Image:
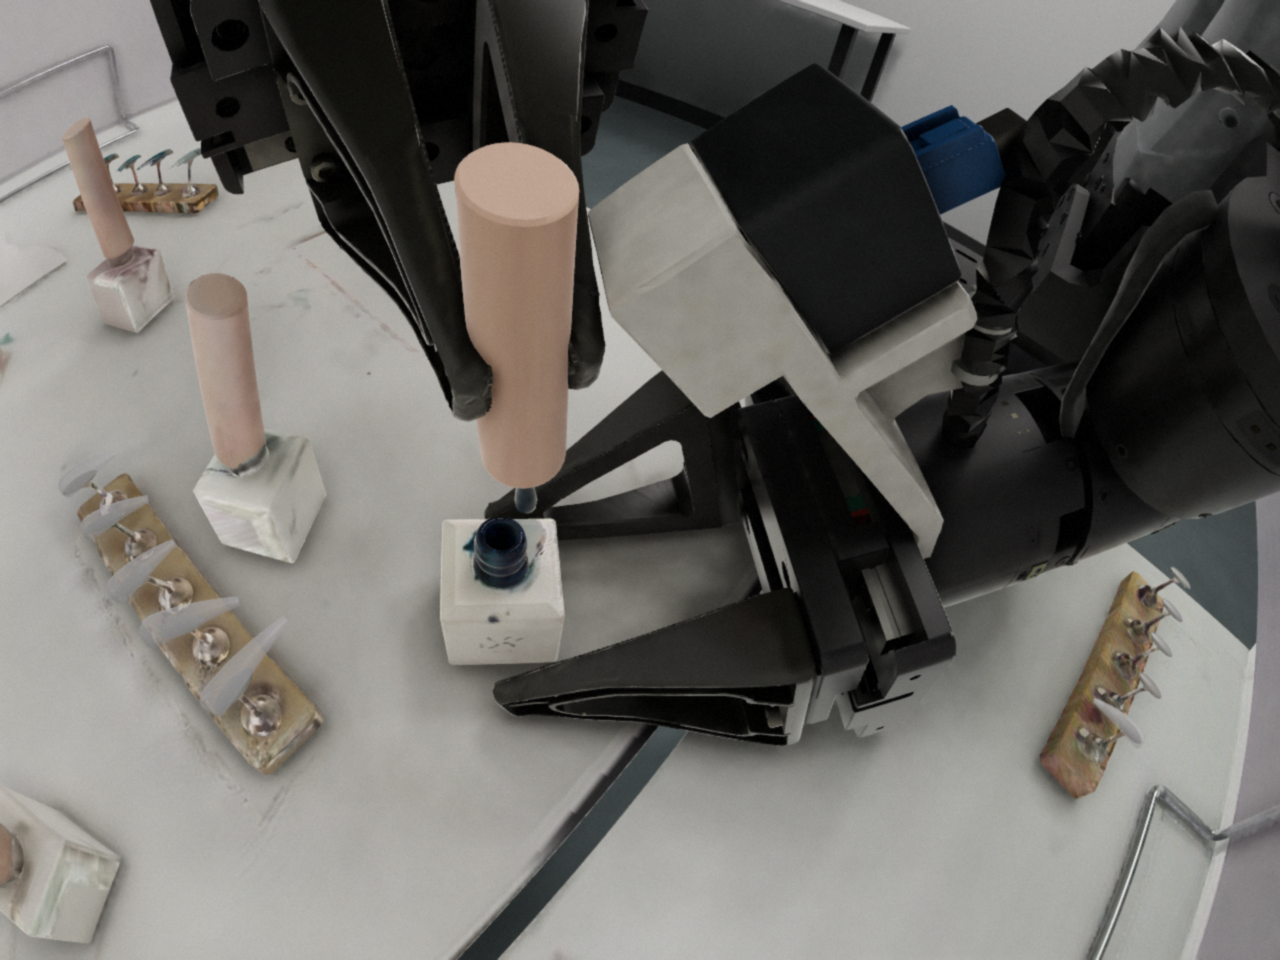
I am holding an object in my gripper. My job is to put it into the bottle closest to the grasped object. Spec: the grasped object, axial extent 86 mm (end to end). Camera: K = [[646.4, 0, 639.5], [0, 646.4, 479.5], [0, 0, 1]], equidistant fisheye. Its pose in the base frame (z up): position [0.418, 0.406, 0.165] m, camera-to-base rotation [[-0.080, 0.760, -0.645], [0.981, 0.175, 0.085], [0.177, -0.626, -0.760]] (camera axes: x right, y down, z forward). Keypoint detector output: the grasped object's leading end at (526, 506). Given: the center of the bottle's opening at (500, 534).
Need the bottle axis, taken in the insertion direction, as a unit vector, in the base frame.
[0.00, 0.00, -1.00]

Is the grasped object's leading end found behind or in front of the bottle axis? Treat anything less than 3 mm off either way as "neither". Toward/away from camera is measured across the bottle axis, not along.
neither

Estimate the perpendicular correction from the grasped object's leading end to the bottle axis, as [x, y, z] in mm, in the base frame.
[1.6, -5.3, 0.0]

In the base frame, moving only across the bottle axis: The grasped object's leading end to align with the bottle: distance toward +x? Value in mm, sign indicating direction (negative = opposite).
1.6

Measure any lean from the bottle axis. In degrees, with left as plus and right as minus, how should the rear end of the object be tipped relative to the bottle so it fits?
-3°

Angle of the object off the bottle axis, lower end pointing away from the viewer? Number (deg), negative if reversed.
13

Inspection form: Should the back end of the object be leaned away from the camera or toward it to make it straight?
The back end should be leaned 13° away from the camera.

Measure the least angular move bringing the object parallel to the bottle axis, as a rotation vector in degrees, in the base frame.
[-1, -13, 0]

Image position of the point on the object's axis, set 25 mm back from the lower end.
(523, 450)

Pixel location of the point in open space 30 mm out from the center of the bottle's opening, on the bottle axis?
(502, 446)

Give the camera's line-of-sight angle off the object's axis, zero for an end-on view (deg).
24°

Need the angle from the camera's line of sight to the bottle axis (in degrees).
34°

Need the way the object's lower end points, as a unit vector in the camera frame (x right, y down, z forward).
[-0.14, 0.44, 0.89]

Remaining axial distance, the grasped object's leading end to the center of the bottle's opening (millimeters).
10.3 mm

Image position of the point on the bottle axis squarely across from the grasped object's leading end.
(501, 508)

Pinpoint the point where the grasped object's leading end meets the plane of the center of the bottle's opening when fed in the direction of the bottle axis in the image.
(524, 533)
